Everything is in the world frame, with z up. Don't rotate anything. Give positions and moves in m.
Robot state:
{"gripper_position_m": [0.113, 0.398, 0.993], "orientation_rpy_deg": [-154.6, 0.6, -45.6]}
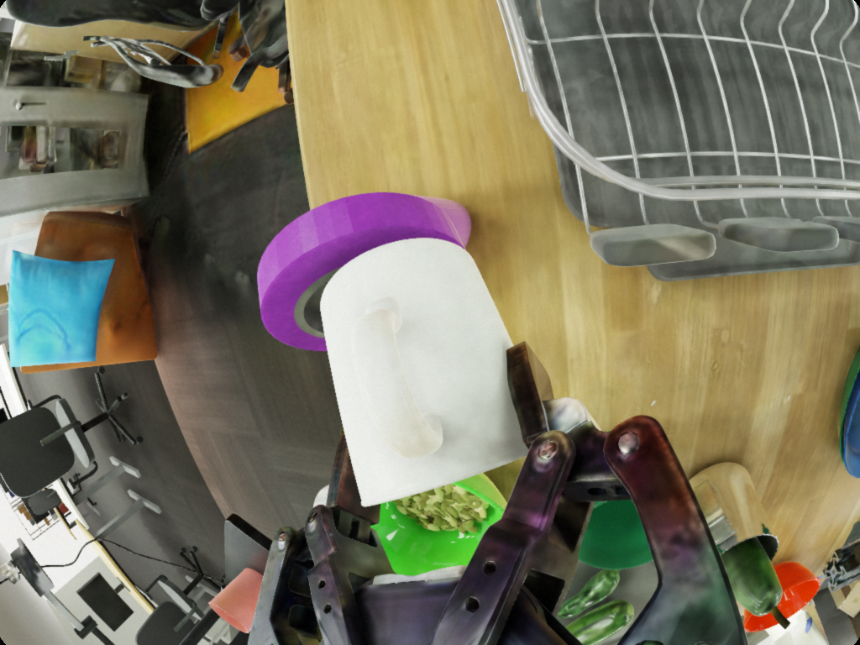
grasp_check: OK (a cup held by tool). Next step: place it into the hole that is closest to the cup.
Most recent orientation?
[-154.6, 0.6, -45.6]
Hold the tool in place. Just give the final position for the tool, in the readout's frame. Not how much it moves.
[0.113, 0.398, 0.993]
